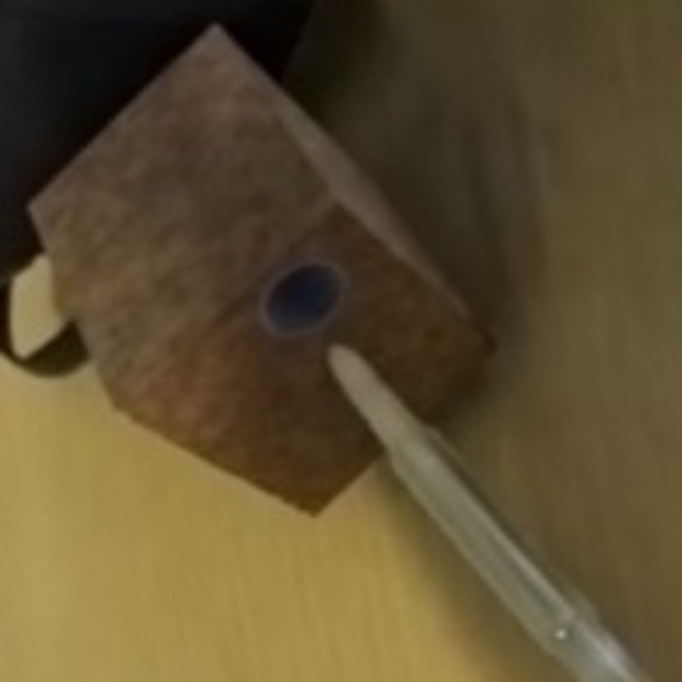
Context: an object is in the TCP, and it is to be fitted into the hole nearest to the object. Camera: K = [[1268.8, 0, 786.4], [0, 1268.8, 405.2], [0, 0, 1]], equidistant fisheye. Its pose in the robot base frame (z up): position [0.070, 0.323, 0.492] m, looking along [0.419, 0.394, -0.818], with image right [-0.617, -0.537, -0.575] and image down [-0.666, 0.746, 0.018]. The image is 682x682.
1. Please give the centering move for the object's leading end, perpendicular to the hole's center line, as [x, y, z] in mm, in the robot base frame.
[0.0, 3.2, -4.2]
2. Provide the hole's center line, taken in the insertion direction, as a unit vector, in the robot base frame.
[1.00, 0.00, 0.00]
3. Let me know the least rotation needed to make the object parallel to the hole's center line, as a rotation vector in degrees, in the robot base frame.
[0, 5, -2]
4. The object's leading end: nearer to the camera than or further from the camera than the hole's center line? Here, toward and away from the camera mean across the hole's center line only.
nearer
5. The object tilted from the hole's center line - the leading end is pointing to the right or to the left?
left
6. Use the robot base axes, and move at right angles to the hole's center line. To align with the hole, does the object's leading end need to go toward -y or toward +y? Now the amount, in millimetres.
3 mm +y
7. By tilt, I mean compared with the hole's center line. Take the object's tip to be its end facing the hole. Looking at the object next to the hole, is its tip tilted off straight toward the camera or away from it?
Its tip is tilted off toward the camera.
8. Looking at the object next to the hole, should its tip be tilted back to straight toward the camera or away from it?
Its tip should be tilted back away from the camera.
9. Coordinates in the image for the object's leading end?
x=332, y=348
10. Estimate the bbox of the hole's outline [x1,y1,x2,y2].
[265, 264, 342, 332]
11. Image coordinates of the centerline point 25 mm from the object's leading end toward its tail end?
x=426, y=463
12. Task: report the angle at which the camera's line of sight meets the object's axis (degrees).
52
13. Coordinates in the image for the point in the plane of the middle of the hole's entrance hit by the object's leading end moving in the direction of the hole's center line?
x=289, y=281
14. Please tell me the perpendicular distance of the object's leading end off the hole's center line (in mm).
5
